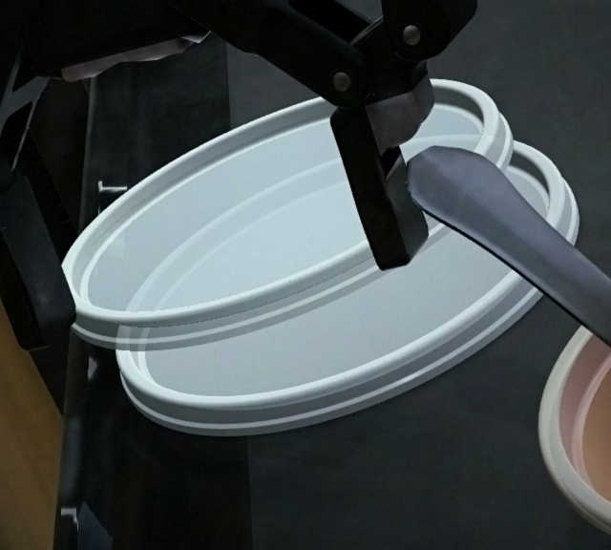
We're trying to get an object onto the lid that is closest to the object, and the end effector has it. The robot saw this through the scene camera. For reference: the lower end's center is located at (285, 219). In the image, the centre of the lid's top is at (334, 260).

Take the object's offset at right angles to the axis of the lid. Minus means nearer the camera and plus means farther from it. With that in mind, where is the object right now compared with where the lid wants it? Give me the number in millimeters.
+15.5 mm

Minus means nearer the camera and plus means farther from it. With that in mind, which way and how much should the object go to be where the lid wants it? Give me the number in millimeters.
-15.5 mm

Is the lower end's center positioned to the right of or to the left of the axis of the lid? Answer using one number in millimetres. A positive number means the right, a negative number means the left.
-7.0

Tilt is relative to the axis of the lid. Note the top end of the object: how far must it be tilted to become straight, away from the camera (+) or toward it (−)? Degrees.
-4°

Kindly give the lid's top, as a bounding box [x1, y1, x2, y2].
[112, 132, 563, 405]

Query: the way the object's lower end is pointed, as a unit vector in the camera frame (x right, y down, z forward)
[0.38, 0.85, 0.37]

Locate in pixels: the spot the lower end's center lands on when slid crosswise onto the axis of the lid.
(322, 232)

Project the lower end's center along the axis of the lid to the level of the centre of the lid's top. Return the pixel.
(297, 247)

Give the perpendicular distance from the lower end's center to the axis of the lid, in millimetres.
17.0 mm
